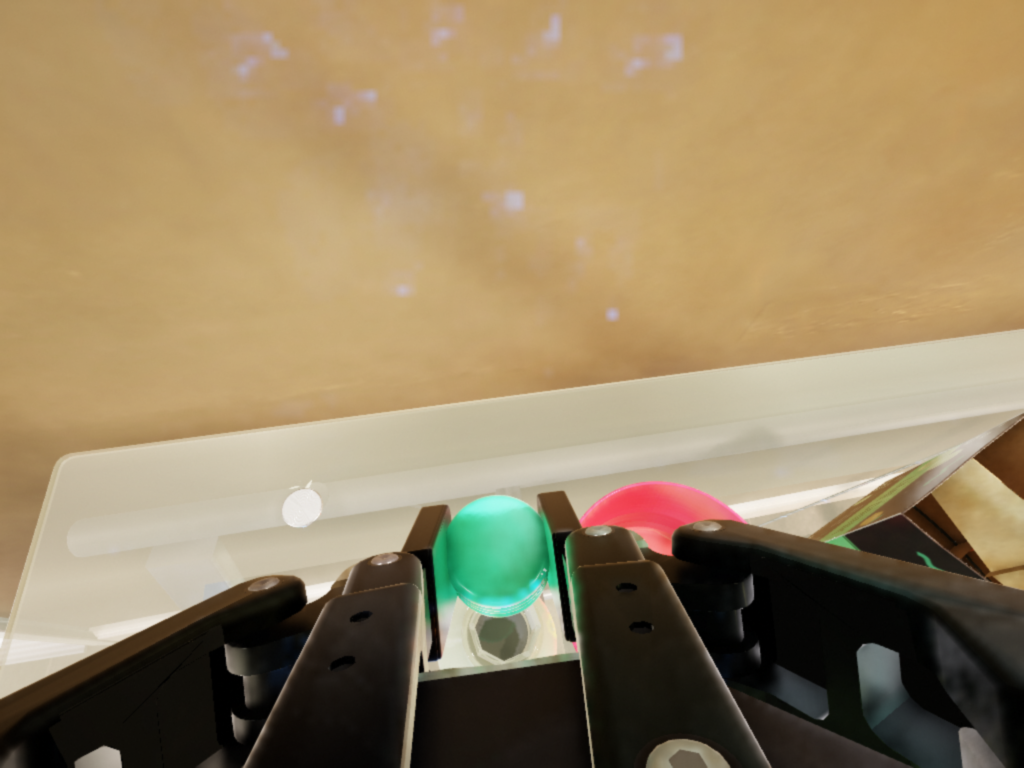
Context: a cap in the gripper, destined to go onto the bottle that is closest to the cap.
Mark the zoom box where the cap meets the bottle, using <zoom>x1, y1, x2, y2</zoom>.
<zoom>430, 410, 700, 680</zoom>
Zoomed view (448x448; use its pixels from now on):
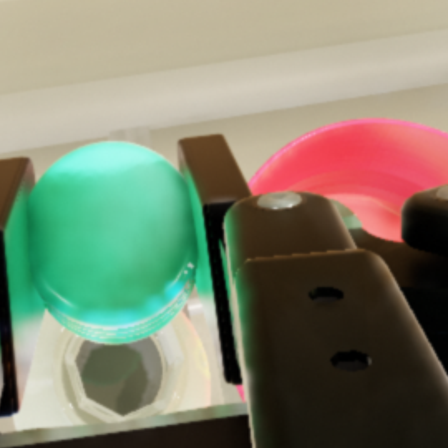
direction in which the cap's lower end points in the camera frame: [0.03, 0.56, 0.83]
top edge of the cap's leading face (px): [117, 174]
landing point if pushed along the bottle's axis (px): [111, 280]
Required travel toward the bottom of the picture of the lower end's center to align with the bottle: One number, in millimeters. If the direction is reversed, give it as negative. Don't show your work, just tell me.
12.5
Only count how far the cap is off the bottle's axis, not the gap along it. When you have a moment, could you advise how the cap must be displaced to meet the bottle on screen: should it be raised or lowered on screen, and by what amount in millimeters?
Lowered, 12.5 mm
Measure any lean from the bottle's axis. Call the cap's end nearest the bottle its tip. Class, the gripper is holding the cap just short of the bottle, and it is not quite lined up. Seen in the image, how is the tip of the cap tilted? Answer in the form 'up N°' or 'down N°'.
down 2.9°
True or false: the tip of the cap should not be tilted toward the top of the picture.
False
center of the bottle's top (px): [124, 357]
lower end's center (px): [115, 255]
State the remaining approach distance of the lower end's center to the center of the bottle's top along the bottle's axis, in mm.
Hard to tell when looking along the axis: about 8 to 25 mm. A look from the side would settle it.
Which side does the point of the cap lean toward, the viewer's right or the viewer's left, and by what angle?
The viewer's right, 5.1°
